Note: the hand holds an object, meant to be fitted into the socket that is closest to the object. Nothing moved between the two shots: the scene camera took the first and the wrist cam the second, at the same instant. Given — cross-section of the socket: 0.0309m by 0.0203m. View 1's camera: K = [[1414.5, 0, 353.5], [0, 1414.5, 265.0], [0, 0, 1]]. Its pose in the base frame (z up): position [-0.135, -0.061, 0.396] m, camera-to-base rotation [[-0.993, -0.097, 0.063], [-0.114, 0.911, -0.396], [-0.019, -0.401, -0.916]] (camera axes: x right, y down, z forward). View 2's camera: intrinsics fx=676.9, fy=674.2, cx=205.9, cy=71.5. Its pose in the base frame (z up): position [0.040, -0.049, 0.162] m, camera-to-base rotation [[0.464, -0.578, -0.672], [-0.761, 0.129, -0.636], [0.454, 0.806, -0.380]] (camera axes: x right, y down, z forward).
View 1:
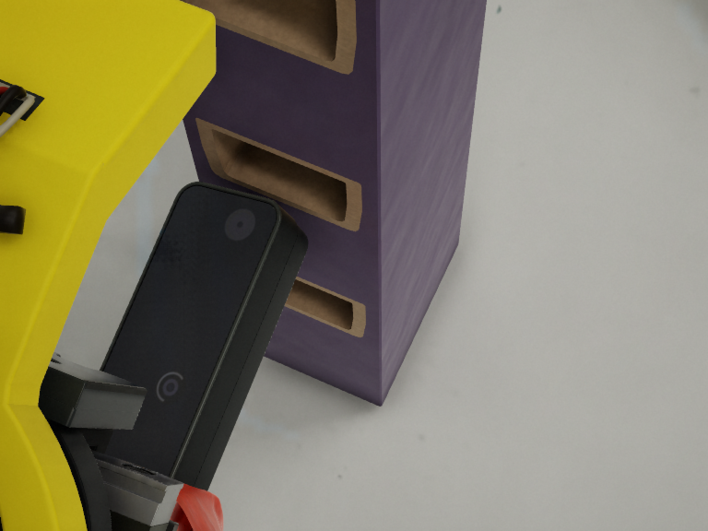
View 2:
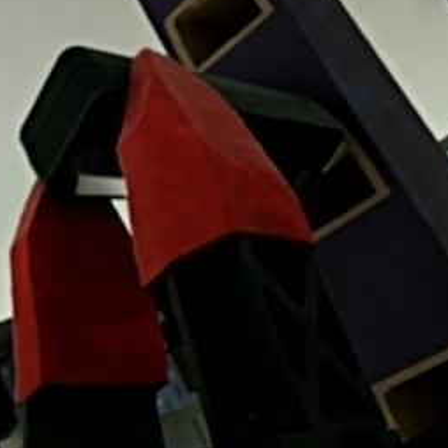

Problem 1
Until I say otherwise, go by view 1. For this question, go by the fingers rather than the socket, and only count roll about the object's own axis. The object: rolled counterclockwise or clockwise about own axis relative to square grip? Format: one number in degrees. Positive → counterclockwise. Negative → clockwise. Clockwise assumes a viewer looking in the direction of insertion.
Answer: 18
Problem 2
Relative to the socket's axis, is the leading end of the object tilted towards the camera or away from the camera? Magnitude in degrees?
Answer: Towards, 8 degrees
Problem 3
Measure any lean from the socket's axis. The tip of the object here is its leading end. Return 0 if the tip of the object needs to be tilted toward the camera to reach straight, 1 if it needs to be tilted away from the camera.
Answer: 1
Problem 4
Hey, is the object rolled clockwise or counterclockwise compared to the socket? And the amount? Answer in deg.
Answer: Counterclockwise, 19 degrees
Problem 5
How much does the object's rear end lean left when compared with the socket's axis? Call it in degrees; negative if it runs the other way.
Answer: -5
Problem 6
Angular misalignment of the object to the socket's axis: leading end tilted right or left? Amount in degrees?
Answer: Left, 5 degrees
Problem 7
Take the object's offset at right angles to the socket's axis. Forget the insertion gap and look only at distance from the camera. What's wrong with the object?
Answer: Too far from the camera.
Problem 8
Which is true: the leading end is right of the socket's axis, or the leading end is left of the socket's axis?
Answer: Left
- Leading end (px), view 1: (252,204)
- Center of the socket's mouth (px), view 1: (281,177)
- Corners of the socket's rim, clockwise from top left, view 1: (211,128), (345,182), (348,225), (221,173)
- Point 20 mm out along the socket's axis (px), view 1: (239,256)
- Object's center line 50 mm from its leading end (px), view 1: (161,416)
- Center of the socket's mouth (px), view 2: (316,188)
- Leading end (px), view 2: (306,149)
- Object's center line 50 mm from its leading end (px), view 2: (187,134)
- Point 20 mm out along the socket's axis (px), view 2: (283,195)
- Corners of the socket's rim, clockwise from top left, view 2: (261,186), (338,131), (376,192), (294,245)
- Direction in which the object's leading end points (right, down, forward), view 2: [0.67, 0.16, 0.72]
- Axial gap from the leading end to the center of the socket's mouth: 4.2 mm
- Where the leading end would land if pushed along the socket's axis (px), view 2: (313,149)
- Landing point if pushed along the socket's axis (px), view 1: (260,189)
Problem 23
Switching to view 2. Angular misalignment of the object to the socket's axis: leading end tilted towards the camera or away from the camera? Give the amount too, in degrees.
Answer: Towards, 6 degrees
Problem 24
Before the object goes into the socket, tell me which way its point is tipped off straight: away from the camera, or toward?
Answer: Toward
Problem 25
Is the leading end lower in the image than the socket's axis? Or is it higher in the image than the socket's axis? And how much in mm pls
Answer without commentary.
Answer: Higher, 11.6 mm
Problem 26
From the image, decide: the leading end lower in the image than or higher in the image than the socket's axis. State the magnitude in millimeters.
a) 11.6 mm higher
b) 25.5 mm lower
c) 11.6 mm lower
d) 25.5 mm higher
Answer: a
